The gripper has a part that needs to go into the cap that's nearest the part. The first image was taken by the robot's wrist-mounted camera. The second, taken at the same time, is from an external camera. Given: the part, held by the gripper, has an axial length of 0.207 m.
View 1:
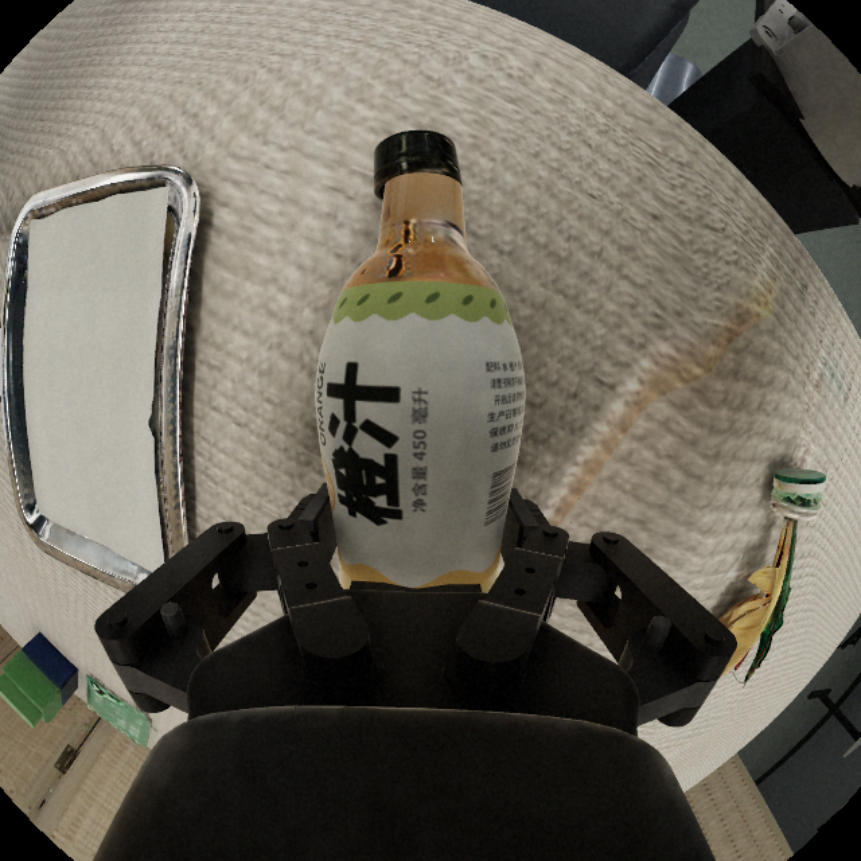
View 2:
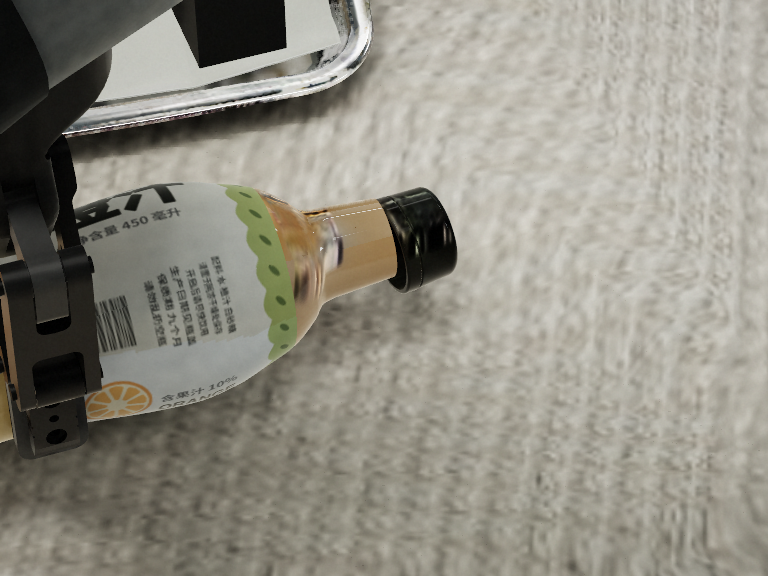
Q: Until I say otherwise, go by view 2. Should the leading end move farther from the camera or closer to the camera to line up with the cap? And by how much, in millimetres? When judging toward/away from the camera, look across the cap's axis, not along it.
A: Farther, 6.2 mm
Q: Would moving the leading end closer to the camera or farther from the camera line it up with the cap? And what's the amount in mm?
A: Farther, 6.2 mm
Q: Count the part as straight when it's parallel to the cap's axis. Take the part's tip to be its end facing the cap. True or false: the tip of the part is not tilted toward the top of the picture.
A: True
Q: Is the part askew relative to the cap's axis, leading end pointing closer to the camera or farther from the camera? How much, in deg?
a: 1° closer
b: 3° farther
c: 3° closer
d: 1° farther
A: c
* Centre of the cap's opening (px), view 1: (418,190)
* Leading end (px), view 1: (423,187)
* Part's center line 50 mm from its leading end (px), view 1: (421,329)
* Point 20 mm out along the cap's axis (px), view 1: (422,241)
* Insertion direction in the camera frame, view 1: [-0.08, -0.97, -0.24]
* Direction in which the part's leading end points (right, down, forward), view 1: [0.01, -0.97, -0.23]
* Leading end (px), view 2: (383,237)
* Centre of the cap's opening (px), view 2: (387,247)
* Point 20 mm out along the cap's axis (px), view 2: (330,268)
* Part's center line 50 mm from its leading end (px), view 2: (234,277)
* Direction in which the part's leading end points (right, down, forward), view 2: [0.94, -0.26, 0.24]
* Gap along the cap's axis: 2.0 mm
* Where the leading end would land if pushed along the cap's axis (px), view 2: (388,235)
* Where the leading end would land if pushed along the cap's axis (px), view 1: (422,182)
